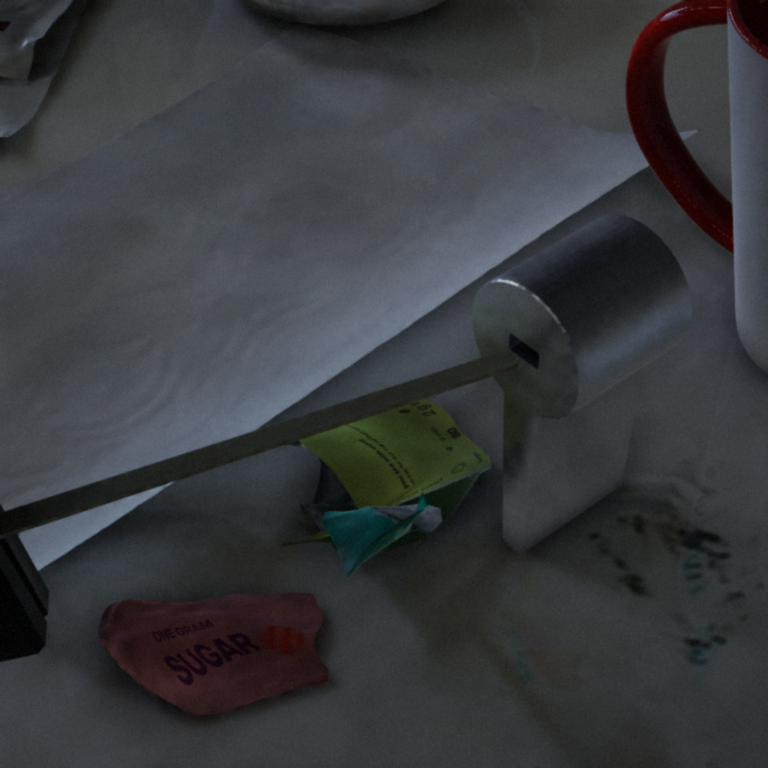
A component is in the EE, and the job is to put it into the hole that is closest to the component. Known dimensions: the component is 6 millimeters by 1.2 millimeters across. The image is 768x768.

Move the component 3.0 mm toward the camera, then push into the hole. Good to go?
No. Tilt the component's tail end 11 degrees down in the image and 5 degrees away from the camera, pivoting on its leading end. Then make that move, and push it straight in.

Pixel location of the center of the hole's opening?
[523, 351]

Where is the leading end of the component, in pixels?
[513, 358]

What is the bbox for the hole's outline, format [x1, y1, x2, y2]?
[508, 332, 539, 370]

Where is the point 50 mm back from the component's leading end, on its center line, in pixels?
[341, 414]

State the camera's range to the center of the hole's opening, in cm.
43.0 cm

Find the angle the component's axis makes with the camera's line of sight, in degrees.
53 degrees

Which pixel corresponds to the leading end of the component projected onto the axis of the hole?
[519, 354]

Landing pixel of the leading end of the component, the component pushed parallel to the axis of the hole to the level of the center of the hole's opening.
[518, 355]

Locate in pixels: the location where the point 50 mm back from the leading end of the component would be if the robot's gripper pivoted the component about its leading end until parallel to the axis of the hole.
[352, 457]
